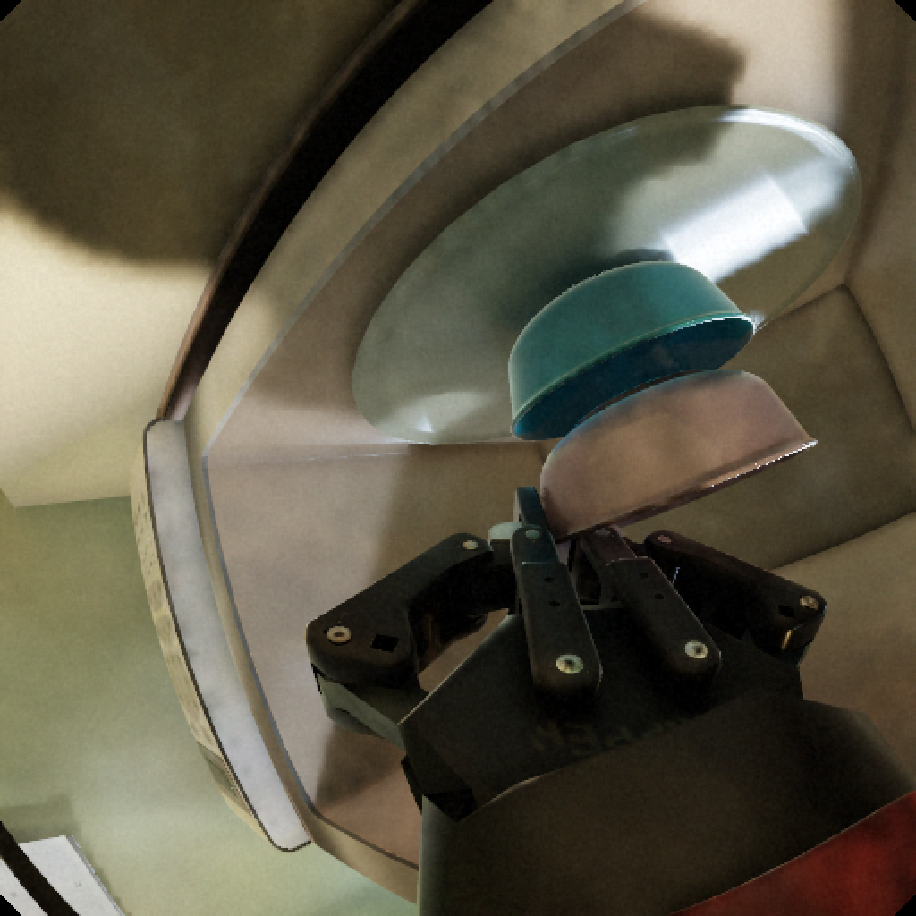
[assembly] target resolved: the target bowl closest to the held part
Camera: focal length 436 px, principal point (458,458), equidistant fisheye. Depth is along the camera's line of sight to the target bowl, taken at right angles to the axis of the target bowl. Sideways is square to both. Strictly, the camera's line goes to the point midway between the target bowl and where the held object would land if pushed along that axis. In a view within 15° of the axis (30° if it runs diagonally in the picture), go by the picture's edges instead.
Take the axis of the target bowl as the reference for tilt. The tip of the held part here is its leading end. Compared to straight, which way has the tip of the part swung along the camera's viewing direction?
Away from the camera
